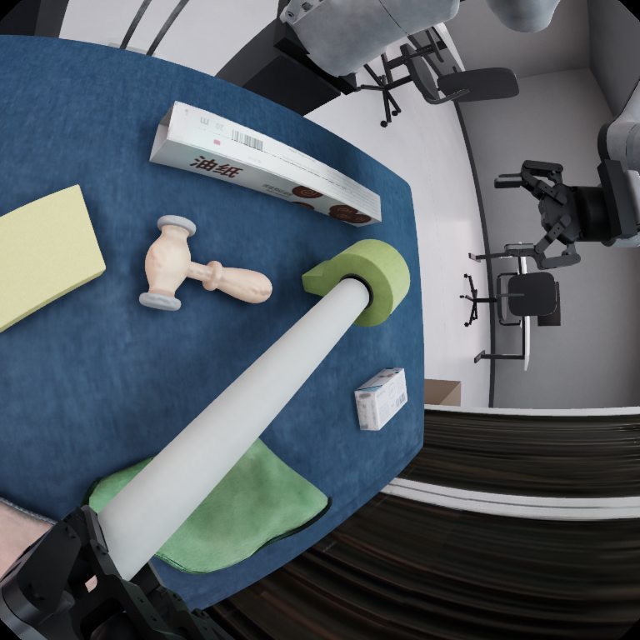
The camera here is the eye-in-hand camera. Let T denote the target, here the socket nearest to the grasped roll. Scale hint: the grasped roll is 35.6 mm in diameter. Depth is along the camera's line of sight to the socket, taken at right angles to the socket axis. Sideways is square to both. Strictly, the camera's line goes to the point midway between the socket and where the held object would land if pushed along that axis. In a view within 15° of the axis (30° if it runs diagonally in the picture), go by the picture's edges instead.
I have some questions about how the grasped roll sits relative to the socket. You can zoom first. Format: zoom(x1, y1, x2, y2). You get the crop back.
zoom(260, 230, 410, 380)
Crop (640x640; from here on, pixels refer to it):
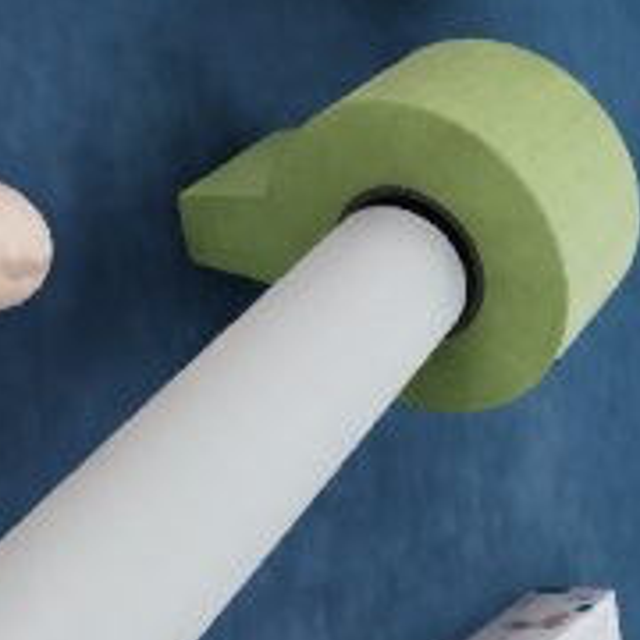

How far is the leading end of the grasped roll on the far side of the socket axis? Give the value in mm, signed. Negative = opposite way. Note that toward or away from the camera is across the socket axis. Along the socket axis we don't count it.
+1

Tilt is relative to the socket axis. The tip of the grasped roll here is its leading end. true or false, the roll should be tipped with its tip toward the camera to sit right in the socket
true

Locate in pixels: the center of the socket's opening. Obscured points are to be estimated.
(407, 265)

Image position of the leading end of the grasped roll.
(396, 275)

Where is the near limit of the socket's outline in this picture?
(452, 225)

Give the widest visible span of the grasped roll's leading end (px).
150

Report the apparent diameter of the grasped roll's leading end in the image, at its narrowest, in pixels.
120

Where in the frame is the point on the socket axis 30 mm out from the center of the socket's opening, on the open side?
(341, 324)

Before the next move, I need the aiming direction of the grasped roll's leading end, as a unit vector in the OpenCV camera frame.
[0.49, -0.50, 0.72]

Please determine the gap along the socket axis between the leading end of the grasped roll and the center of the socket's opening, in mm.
5

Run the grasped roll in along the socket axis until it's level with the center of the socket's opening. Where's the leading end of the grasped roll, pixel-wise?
(405, 266)

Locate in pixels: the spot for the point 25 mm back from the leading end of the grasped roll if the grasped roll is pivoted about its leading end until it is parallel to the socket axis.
(340, 325)
